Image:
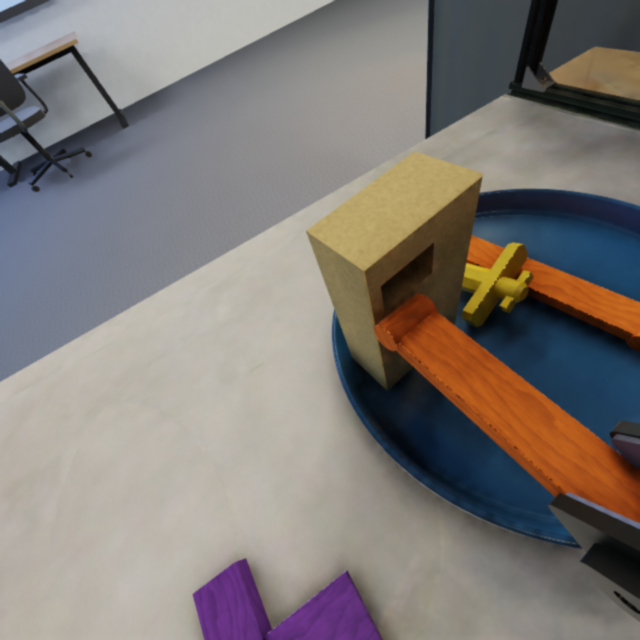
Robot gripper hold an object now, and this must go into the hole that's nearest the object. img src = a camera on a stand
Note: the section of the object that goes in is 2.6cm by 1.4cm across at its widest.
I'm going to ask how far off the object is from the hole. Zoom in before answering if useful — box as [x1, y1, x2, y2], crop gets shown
[250, 130, 640, 520]
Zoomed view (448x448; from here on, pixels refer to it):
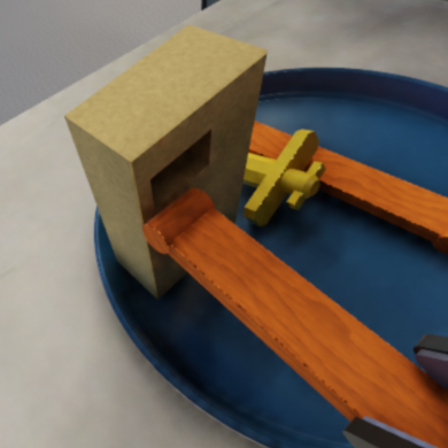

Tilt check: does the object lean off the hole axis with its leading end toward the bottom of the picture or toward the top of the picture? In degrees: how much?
4 degrees up

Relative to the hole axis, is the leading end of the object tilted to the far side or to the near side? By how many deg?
7 degrees to the near side

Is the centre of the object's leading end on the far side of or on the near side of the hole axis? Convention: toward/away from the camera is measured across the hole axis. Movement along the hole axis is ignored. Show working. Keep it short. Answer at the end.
Leading end at (165, 209), hole at (182, 171)
Gap along the axis ≈ 2.2 mm
Pushed straight in, it lands at (161, 206)
Its miss has a component of 4.5 px to the far side
Scale that way ≈ 1.14 px/mm
Offset = 4.5 / 1.14 = 3.9 mm
Answer: Far side

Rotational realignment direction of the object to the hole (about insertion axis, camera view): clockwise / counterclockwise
counterclockwise

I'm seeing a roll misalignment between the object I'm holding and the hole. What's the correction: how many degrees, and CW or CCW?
6° CCW

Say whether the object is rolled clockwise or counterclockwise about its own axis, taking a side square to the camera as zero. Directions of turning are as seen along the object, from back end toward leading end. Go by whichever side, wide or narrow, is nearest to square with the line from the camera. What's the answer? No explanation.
Clockwise

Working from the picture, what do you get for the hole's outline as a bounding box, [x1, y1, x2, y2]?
[150, 129, 211, 210]

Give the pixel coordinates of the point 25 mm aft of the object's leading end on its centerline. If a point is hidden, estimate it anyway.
(215, 251)

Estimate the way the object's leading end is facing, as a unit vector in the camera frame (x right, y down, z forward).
[-0.63, -0.63, 0.46]

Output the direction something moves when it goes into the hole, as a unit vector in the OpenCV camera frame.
[-0.60, -0.56, 0.57]

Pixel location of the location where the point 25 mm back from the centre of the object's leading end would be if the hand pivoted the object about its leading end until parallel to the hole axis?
(216, 247)
